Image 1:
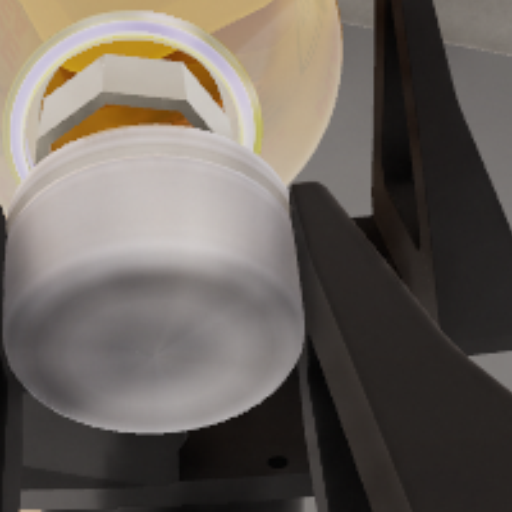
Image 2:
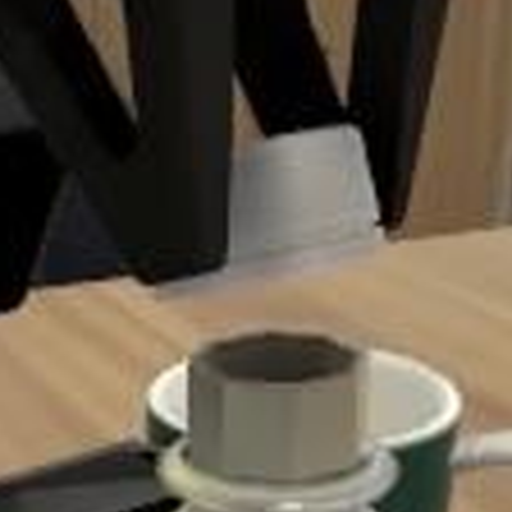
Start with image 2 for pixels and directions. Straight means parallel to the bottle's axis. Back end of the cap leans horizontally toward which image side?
Left
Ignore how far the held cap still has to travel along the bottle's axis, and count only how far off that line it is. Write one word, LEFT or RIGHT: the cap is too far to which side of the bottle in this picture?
LEFT
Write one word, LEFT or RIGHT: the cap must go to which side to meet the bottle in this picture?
RIGHT
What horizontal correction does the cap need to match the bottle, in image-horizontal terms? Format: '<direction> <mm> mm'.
right 1.4 mm
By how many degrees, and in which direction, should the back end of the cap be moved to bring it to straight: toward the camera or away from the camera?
13.3°, toward the camera
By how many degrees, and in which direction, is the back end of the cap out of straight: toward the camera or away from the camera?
13.3°, away from the camera
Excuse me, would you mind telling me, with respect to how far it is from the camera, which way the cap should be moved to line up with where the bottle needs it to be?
Farther from the camera
